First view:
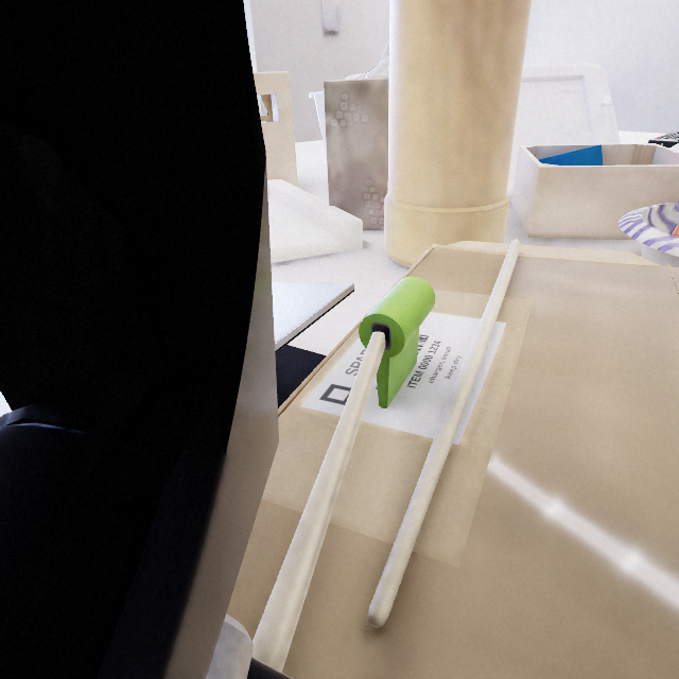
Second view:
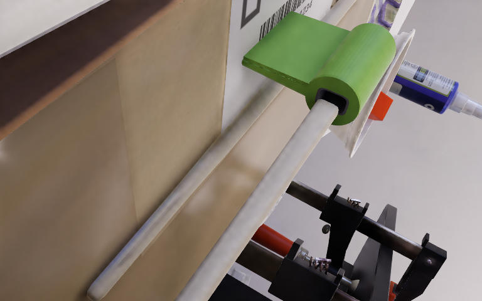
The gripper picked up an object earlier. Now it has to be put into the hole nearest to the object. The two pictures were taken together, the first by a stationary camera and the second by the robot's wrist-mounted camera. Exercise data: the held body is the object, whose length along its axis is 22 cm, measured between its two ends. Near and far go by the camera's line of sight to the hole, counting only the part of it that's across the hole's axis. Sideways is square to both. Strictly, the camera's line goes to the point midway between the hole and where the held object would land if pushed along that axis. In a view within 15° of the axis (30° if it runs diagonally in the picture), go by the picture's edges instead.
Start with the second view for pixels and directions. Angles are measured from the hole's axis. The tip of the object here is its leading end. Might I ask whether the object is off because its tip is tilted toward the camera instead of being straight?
Yes
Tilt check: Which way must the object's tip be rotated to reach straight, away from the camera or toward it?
The tip must be rotated 12° away from the camera.
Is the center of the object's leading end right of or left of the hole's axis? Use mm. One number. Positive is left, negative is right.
0.0
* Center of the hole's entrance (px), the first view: (381, 336)
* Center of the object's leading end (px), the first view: (379, 339)
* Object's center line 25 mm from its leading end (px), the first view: (358, 396)
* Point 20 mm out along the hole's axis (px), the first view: (349, 374)
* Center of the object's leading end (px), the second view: (328, 106)
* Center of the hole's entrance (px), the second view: (331, 101)
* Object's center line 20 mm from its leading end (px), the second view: (285, 168)
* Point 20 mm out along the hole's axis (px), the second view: (295, 152)
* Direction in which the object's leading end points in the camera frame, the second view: [0.54, -0.70, 0.46]
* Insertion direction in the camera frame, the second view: [0.50, -0.60, 0.63]
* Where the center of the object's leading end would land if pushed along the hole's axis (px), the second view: (331, 102)
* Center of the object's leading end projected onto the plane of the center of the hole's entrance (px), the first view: (381, 336)
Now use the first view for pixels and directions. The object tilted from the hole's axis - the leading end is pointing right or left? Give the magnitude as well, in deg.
11 deg left
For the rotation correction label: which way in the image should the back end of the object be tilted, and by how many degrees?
Left, 11°
